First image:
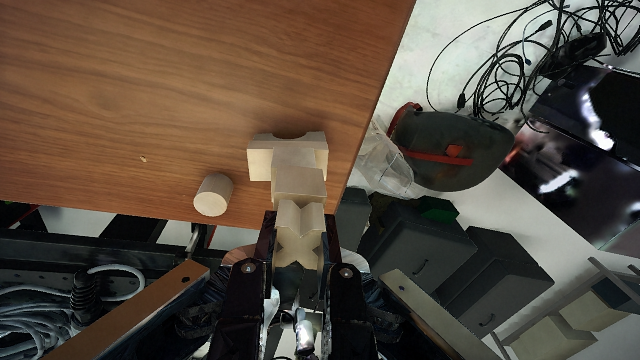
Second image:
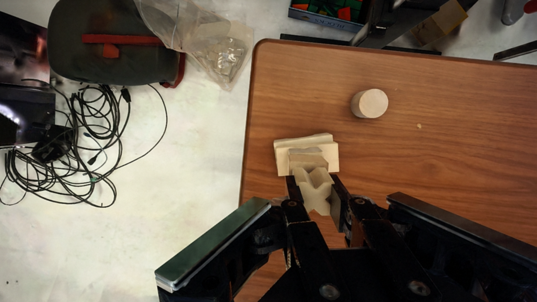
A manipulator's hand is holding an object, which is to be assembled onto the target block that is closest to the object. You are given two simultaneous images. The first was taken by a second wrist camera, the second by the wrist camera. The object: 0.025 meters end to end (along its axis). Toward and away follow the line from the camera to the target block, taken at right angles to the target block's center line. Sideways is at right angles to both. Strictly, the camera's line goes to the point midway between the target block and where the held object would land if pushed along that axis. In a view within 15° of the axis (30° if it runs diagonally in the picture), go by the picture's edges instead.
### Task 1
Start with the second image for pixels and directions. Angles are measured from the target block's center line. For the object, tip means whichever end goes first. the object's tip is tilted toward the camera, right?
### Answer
yes
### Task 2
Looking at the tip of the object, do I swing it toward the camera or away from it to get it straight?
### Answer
Away
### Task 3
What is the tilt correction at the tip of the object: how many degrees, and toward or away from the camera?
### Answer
9.9° away from the camera
